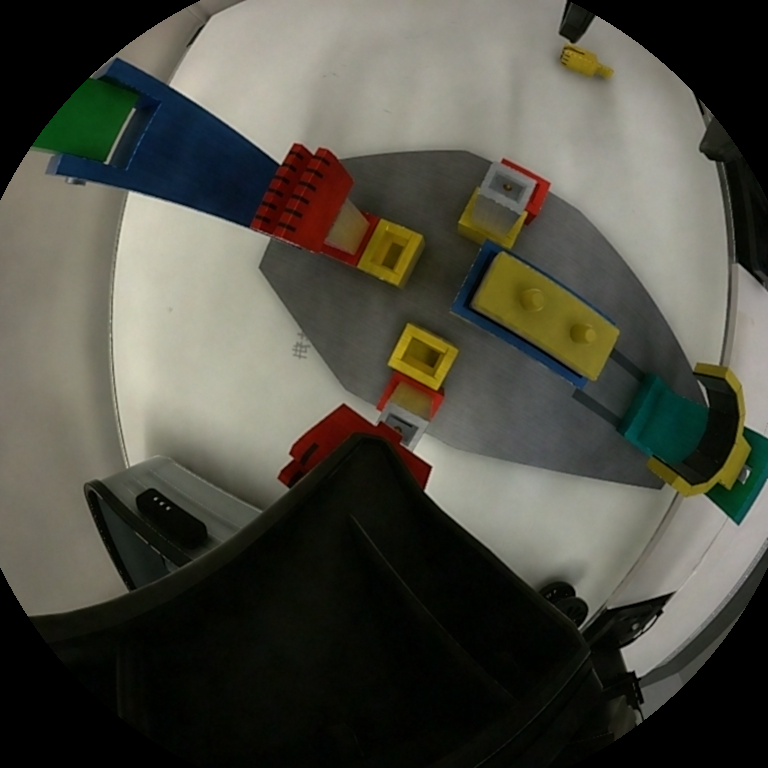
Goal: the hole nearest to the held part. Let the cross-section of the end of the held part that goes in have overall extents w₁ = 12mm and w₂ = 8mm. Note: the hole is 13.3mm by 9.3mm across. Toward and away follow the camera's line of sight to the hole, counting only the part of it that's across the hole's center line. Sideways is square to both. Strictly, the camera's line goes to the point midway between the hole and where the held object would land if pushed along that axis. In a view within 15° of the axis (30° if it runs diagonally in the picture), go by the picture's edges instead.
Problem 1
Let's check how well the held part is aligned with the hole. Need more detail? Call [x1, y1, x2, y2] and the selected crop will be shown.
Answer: [360, 350, 460, 450]
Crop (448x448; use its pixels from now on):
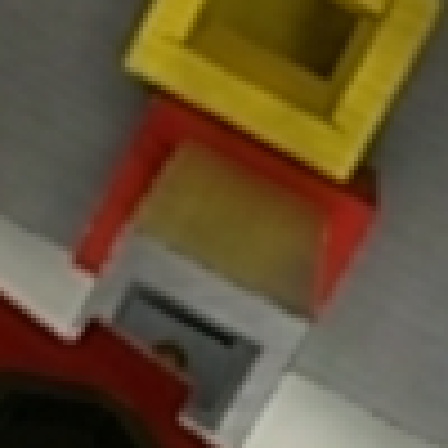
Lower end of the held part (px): [135, 362]
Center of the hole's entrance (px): [174, 356]
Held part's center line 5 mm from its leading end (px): [119, 384]
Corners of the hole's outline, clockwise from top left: [136, 283], [258, 349], [211, 427], [92, 363]
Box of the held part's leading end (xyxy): [72, 306, 200, 416]
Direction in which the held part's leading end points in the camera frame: [0.31, -0.28, 0.91]
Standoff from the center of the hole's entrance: 11.2 mm
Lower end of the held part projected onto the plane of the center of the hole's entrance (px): [154, 322]
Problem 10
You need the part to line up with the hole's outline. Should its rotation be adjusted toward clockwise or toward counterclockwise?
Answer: It should be adjusted toward counterclockwise.
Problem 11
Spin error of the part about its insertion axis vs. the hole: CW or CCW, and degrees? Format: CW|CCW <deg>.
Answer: CW 6
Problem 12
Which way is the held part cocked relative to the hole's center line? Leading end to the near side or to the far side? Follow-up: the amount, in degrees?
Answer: Near side, 7°
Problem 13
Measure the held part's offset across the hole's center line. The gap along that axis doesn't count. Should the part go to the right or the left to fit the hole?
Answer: It should go to the right.
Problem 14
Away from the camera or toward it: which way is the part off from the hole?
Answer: toward
